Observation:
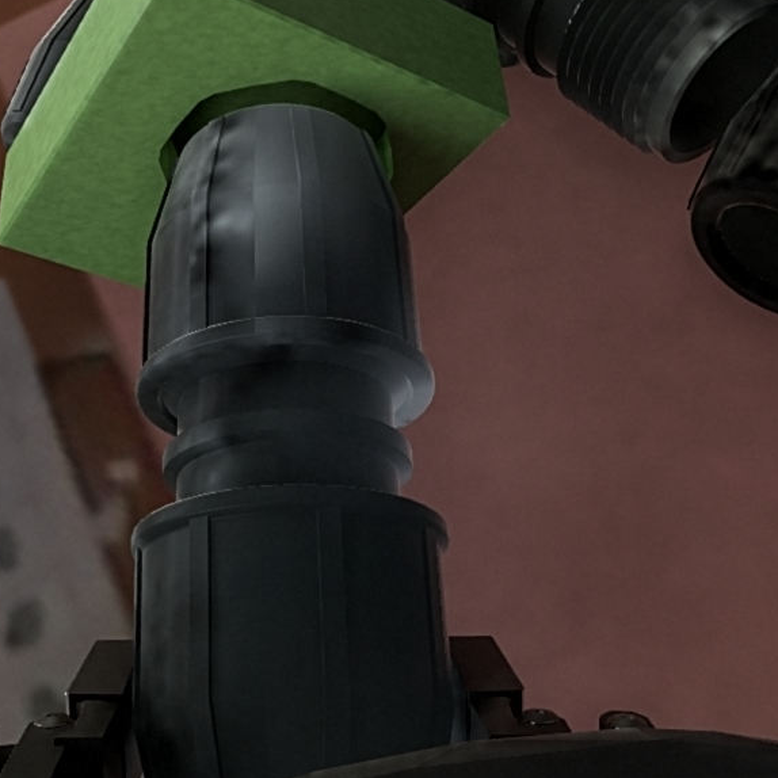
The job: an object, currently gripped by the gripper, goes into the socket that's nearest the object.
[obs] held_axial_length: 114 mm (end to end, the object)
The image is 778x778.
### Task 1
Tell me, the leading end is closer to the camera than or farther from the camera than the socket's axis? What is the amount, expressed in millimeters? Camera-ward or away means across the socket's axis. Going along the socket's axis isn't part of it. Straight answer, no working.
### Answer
4.2 mm closer
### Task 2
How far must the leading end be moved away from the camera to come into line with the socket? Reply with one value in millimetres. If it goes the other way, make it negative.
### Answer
4.2
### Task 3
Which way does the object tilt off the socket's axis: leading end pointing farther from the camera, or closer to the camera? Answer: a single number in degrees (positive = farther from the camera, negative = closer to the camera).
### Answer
-5
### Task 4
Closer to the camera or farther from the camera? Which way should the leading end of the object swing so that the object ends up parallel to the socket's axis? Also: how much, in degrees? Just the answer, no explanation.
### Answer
5° farther
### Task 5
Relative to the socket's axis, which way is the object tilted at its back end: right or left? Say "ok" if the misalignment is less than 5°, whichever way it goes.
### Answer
ok
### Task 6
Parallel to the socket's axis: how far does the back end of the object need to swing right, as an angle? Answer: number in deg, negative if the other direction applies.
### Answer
0
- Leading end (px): (277, 162)
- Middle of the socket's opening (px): (277, 167)
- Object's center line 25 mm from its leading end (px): (281, 286)
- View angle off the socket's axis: 48°
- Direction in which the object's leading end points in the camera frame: [-0.01, -0.90, 0.43]
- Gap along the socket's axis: 2.7 mm
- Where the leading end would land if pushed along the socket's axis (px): (276, 151)
